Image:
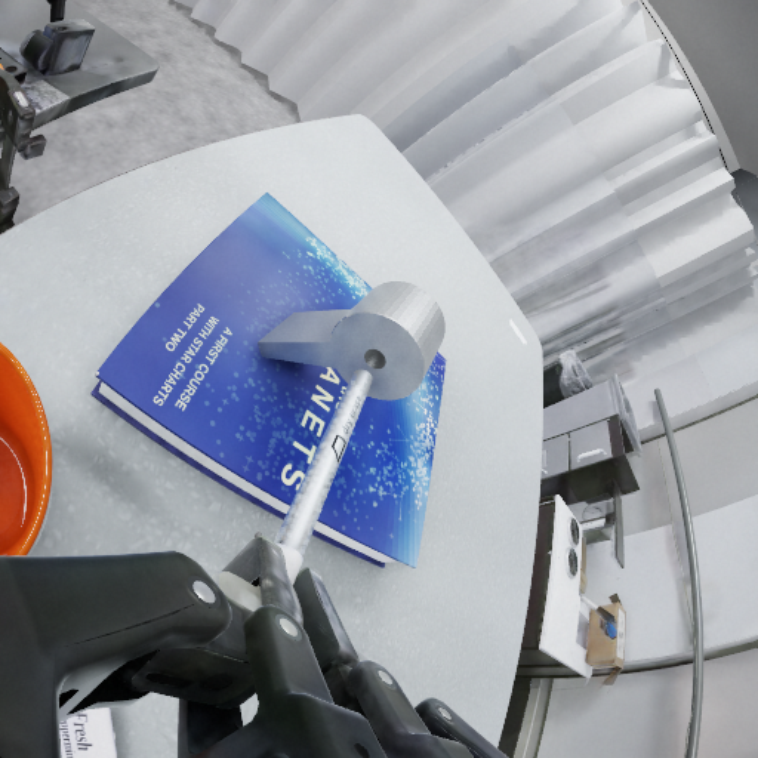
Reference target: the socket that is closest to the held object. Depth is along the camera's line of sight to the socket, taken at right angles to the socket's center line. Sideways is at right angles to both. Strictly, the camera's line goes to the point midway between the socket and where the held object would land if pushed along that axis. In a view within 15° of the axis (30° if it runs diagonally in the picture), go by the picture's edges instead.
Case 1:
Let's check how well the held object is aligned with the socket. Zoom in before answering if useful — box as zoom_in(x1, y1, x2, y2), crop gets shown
zoom_in(280, 300, 430, 450)
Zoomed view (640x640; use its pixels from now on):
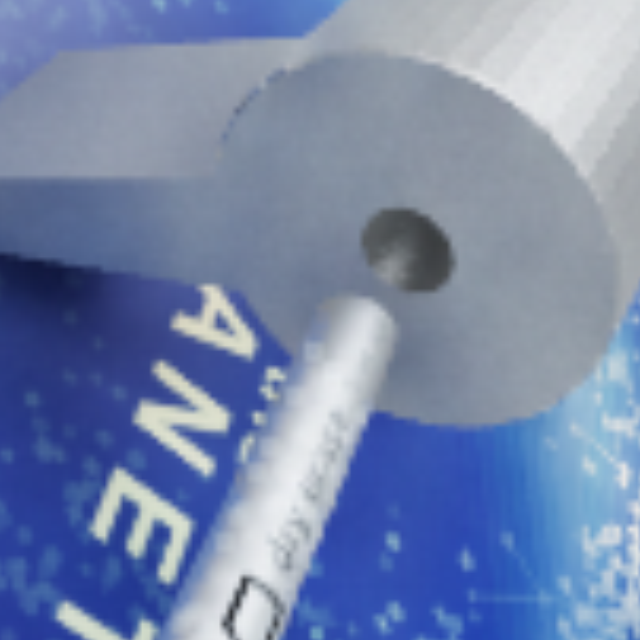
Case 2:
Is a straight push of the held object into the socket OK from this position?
No. Swing the held object's rear end 7° to the left and 8° away from the viewer, pivoting on its leading end. Then push it straight in.
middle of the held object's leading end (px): [355, 329]
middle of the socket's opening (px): [407, 251]
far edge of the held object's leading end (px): [335, 358]
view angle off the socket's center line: 40°
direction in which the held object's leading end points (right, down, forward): [0.20, -0.54, 0.82]
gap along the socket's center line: 15.6 mm
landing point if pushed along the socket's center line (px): [408, 256]
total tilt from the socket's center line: 11°
